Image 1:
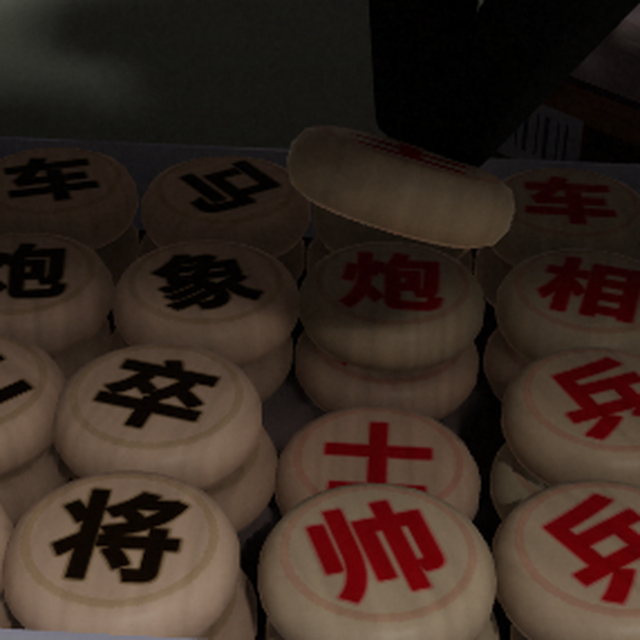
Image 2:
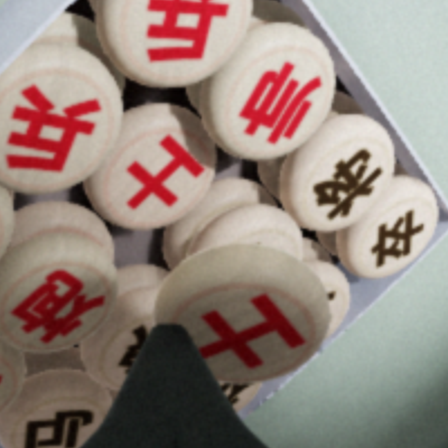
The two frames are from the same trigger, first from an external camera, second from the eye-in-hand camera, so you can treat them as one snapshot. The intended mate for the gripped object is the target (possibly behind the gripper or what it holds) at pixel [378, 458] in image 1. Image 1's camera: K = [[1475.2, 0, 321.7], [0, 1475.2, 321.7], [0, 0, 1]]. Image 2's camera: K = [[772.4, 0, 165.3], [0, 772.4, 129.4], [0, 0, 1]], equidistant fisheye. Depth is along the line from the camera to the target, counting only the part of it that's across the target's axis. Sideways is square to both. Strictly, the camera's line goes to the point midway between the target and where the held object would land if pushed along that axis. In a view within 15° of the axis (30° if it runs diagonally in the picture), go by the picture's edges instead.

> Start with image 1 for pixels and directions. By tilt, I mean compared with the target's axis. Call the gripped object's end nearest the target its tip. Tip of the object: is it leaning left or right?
Left.

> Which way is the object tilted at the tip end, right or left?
Left

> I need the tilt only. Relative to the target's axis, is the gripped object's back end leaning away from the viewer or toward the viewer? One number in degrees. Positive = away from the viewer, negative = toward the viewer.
+22.3

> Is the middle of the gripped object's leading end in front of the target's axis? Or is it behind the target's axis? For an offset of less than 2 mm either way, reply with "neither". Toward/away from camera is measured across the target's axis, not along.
neither
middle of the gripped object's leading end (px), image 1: [390, 219]
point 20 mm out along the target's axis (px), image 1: [385, 330]
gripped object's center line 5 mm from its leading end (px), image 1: [403, 178]
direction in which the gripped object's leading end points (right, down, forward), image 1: [-0.28, 0.94, 0.21]
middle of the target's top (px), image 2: [158, 178]
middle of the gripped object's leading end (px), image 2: [241, 298]
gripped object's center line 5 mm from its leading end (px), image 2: [241, 321]
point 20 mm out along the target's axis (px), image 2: [201, 240]
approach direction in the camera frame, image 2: [-0.37, -0.47, 0.80]
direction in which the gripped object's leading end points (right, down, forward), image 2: [0.07, -0.54, 0.84]
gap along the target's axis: 35.3 mm
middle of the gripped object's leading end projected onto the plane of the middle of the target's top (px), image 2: [158, 180]
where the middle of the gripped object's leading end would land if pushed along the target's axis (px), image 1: [377, 457]

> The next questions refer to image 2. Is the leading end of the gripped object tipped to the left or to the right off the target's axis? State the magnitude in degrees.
23.8 degrees right

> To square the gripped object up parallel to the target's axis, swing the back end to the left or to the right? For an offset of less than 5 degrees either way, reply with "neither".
right
